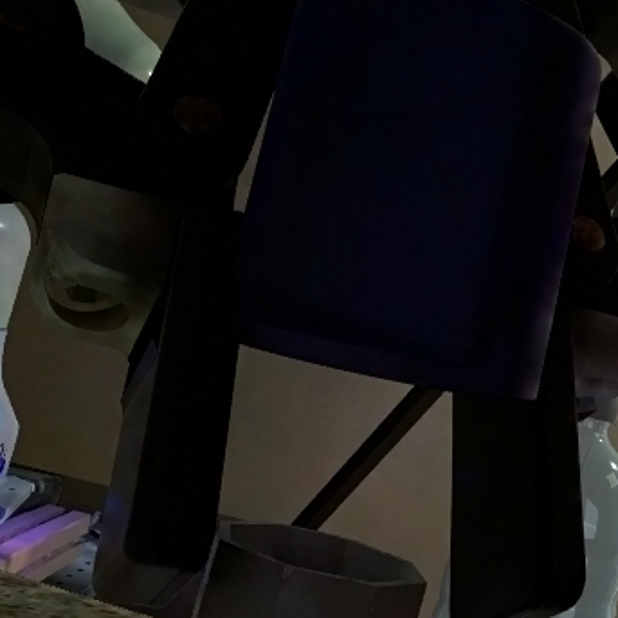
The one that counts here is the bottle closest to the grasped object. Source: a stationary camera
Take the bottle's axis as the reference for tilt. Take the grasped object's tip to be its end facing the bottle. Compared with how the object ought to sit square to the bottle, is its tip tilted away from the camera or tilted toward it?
Away from the camera
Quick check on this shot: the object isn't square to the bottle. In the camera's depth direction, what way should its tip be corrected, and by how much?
Toward the camera, 2.5°
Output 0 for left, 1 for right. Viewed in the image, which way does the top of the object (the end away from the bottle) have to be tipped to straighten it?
1
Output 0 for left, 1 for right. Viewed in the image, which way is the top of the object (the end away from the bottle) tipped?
0
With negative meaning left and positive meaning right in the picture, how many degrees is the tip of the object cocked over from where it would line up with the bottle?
3.3°
